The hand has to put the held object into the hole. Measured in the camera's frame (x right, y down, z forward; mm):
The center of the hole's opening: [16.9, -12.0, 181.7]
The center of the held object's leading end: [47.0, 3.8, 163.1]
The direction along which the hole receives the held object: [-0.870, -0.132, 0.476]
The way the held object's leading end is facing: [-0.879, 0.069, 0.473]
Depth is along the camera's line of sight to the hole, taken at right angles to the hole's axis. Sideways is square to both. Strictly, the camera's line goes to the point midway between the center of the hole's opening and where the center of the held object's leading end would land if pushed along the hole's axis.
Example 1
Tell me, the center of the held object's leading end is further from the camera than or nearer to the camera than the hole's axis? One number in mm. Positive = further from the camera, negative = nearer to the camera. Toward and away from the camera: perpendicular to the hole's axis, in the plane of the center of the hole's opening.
-2
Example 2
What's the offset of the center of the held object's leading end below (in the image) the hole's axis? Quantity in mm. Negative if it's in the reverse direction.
+11
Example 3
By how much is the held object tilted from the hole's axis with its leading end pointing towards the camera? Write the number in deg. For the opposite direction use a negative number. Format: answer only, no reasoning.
0
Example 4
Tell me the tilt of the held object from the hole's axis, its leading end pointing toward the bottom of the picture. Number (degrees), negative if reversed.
+12
